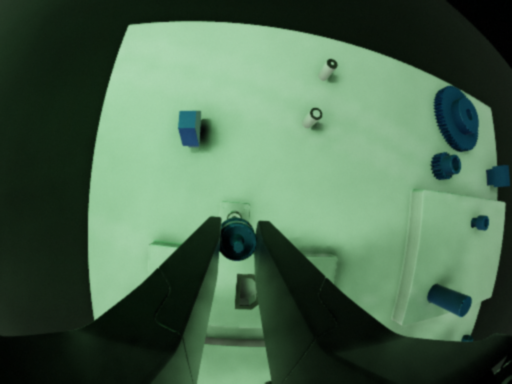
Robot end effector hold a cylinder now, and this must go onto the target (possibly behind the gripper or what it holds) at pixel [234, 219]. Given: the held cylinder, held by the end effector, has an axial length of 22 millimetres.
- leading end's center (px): x=235, y=235
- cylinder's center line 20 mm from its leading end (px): x=237, y=245
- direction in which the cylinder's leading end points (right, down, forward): [-0.12, 0.01, 0.99]
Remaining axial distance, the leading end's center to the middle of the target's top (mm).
Unclear from nearly end-on: about 30 to 44 mm. A side view would settle it.
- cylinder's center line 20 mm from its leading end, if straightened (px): x=236, y=244
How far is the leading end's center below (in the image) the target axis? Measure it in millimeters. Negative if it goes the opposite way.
3
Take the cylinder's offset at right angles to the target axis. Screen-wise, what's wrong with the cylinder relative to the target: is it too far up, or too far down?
It's too far down on the screen.
